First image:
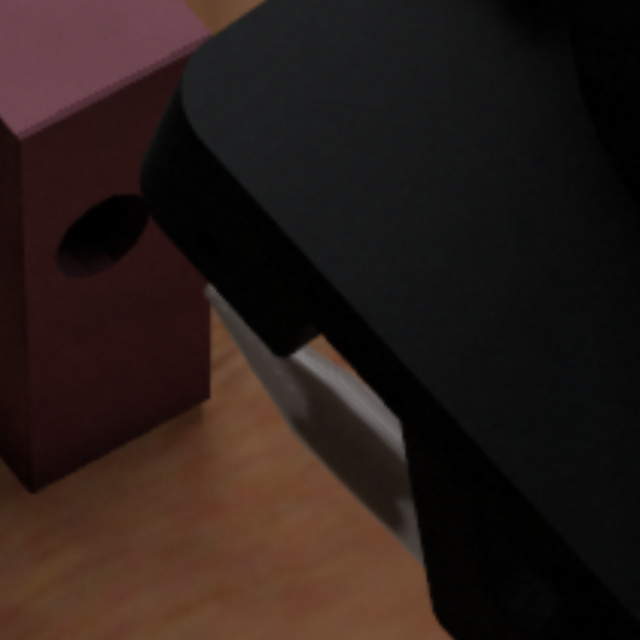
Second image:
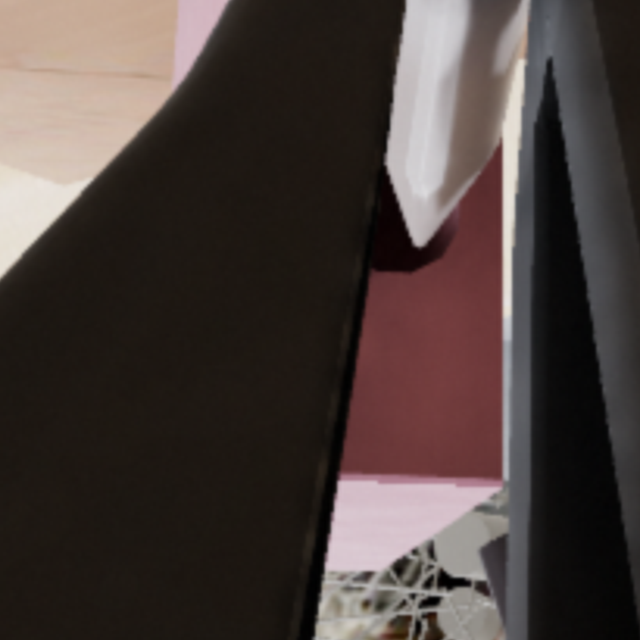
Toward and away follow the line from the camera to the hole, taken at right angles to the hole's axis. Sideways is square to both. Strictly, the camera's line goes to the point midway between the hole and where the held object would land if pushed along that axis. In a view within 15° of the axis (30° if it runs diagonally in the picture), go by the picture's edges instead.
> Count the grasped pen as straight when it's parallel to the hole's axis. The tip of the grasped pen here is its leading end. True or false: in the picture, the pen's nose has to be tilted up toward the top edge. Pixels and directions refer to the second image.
True
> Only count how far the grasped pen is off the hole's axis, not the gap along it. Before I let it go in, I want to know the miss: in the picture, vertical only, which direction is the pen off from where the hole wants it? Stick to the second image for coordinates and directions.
Down
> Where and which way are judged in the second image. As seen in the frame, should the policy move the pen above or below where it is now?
Above
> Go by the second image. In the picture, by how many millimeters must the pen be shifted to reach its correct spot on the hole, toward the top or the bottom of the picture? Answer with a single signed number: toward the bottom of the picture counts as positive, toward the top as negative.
-7.1 mm
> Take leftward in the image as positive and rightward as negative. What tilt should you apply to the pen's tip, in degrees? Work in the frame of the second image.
9°
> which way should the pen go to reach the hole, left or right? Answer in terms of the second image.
right
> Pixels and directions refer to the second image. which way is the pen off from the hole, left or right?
left
